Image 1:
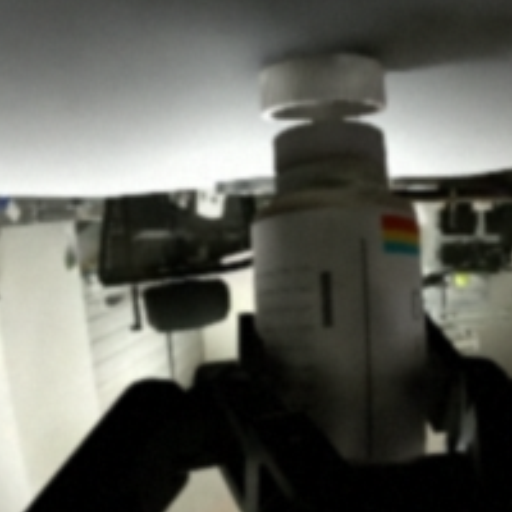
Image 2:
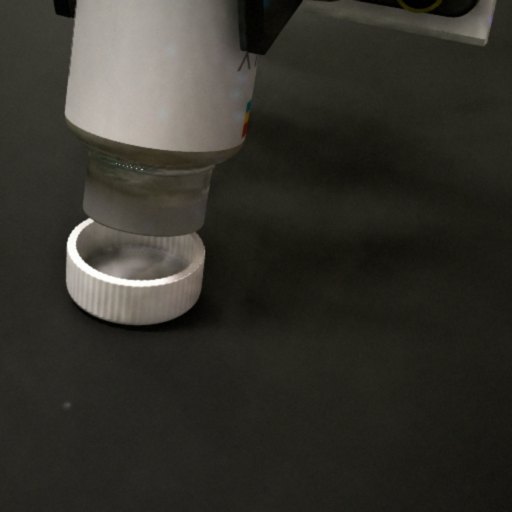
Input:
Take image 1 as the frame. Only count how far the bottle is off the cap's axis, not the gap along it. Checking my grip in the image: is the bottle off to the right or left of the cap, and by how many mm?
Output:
Right, 0.7 mm
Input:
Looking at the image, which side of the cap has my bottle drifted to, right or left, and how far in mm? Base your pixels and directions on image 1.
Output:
Right, 0.7 mm
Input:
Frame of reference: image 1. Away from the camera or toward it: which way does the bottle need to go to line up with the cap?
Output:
away
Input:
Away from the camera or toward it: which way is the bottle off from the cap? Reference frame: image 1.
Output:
toward
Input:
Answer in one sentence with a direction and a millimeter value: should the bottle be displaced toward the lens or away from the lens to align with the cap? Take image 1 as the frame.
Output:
It should be displaced 3.0 mm away from the lens.
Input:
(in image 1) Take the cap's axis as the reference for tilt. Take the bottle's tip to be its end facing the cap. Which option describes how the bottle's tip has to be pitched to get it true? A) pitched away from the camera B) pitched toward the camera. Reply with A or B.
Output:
B
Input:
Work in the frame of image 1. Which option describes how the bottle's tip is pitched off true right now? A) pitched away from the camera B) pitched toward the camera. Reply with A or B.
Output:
A
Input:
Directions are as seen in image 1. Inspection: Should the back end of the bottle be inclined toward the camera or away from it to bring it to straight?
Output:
The back end should be inclined 13° away from the camera.
